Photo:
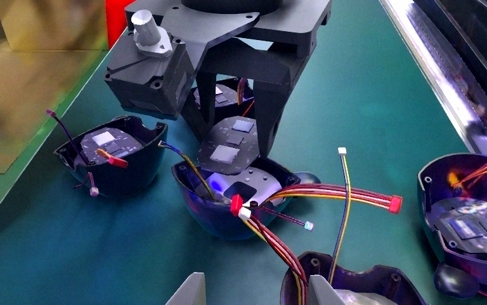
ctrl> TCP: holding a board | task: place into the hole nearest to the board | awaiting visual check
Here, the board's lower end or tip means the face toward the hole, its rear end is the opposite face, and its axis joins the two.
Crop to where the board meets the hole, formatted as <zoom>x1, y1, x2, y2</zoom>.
<zoom>170, 120, 320, 270</zoom>
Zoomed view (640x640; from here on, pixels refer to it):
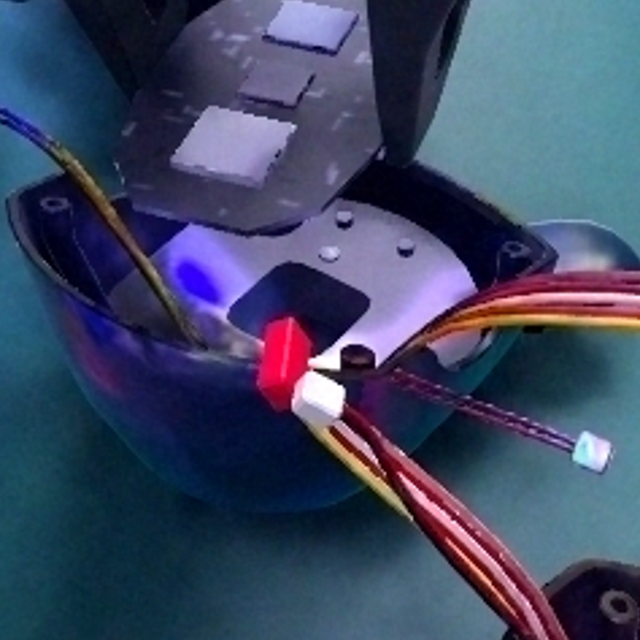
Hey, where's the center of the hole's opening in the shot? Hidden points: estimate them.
[298, 308]
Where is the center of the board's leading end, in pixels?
[272, 217]
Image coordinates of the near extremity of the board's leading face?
[272, 241]
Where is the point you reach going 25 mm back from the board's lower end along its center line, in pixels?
[269, 96]
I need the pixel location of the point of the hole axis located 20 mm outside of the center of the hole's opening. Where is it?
[296, 222]
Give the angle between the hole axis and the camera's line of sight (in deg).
48°
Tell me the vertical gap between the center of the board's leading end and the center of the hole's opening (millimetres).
27.7 mm
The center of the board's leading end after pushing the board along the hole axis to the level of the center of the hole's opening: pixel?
[276, 340]
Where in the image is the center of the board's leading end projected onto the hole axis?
[296, 187]
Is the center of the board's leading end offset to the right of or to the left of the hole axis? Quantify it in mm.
left, 4.1 mm
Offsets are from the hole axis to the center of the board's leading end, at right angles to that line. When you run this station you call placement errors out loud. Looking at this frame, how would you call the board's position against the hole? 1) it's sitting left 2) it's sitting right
1
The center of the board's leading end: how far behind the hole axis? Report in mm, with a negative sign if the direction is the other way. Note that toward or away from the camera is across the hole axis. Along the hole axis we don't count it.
-8.0
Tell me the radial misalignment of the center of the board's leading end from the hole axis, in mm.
9.0 mm
